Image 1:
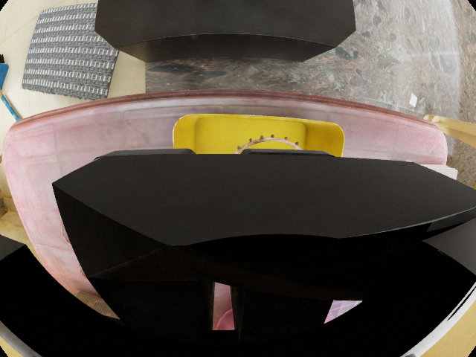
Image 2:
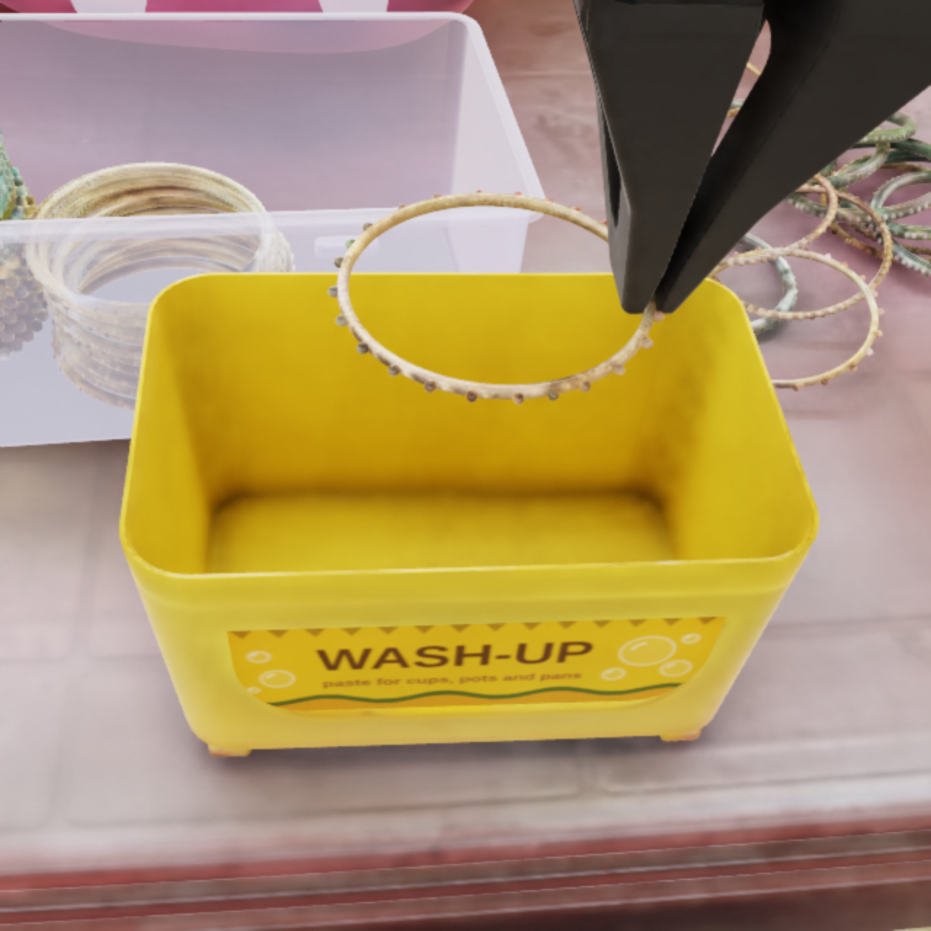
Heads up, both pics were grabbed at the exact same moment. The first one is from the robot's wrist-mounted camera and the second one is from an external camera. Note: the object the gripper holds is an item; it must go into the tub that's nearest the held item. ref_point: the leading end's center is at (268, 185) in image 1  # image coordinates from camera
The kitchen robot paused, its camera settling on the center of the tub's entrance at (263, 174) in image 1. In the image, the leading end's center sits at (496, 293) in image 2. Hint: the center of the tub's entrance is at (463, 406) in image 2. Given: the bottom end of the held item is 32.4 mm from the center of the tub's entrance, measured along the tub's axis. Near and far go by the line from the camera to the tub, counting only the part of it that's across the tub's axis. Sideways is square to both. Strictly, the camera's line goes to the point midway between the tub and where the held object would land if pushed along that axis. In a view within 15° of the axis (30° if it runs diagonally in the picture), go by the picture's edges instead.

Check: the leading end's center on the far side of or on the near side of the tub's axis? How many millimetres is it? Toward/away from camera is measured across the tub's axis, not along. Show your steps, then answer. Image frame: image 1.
Image 1: leading end at (268, 185), tub at (263, 174)
Image 2: leading end at (496, 293), tub at (463, 406)
Let g be the gap along the axis, d the offset away from image 1's camera, and s the offset to the right in image 1
s ≈ -0.6 mm
In image 1 it looks 7.0 mm out along the axis: 0.39 g + 0.92 d = 7.0
In image 2 it looks 20.0 mm out along the axis: 0.71 g + 0.55 d - 0.44 s = 20.0
Solving: g = 32.6 mm, d = -6.2 mm
So: 6.2 mm to the near side
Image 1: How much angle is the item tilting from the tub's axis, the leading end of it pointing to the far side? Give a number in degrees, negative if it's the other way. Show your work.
If it were straight, the item would be seen about 27° from end-on
It's seen about 28° from end-on
Its tail end leans 28 - 27 = 1° to the far side, so its leading end points to the near side
So: -1
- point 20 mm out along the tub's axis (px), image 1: (269, 185)
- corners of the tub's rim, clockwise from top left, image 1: (174, 115), (345, 126), (326, 218), (180, 220)
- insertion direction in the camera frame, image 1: [-0.07, -0.36, 0.93]
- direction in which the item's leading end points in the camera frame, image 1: [-0.07, -0.38, 0.92]
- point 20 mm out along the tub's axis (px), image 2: (469, 329)
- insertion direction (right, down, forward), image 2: [-0.05, 0.68, 0.74]
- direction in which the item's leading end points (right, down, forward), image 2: [-0.05, 0.69, 0.72]
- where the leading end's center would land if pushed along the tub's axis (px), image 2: (484, 424)
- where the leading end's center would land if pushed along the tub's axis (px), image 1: (258, 167)
